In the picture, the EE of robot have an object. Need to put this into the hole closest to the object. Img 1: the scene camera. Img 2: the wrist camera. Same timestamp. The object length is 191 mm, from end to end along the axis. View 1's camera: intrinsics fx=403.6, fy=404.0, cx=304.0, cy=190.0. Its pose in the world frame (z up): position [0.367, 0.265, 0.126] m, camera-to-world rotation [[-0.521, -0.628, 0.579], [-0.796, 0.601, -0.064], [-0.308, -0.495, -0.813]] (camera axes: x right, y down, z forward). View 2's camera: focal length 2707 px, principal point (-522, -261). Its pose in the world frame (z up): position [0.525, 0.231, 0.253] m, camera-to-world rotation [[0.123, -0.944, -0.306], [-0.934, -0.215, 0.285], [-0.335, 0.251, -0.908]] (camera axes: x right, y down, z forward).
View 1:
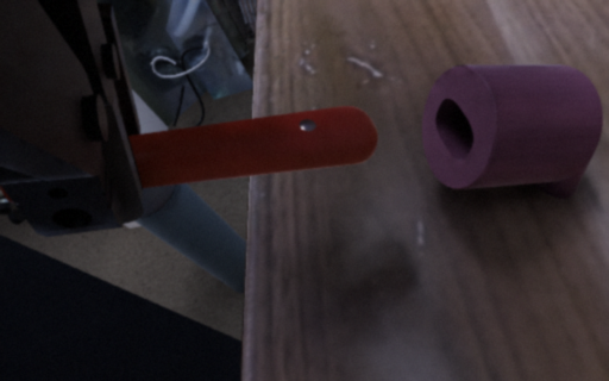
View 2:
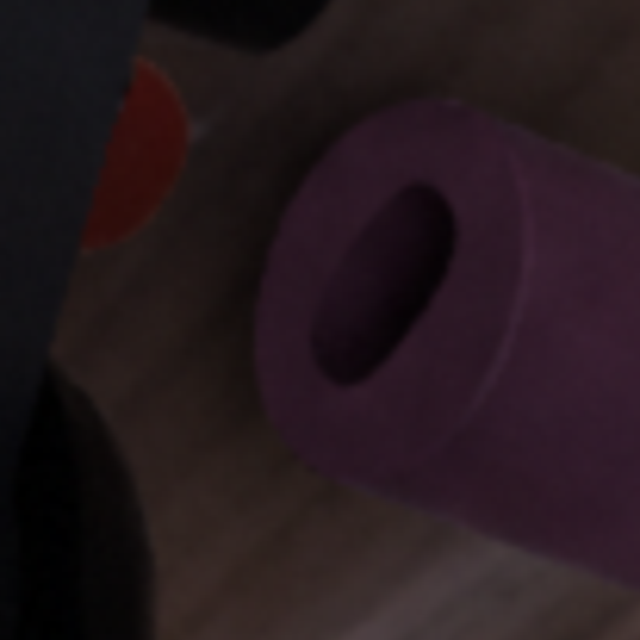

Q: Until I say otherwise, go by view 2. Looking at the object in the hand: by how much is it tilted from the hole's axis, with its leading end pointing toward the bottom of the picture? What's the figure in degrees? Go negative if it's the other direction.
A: -1
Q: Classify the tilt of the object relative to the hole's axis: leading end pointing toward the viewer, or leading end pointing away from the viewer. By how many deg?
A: 4° toward
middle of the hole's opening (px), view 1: (453, 128)
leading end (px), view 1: (373, 131)
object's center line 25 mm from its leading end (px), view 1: (282, 142)
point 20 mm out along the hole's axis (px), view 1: (386, 131)
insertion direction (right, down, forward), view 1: [0.97, -0.07, 0.23]
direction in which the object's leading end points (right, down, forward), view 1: [0.97, -0.14, 0.22]
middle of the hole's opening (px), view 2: (381, 284)
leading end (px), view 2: (164, 177)
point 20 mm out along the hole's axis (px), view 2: (189, 208)
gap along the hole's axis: 23.0 mm
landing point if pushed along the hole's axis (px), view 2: (386, 266)
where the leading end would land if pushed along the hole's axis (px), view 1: (449, 128)
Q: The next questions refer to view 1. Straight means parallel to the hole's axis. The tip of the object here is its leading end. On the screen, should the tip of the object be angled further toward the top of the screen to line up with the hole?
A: No
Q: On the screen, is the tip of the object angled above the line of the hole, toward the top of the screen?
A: Yes
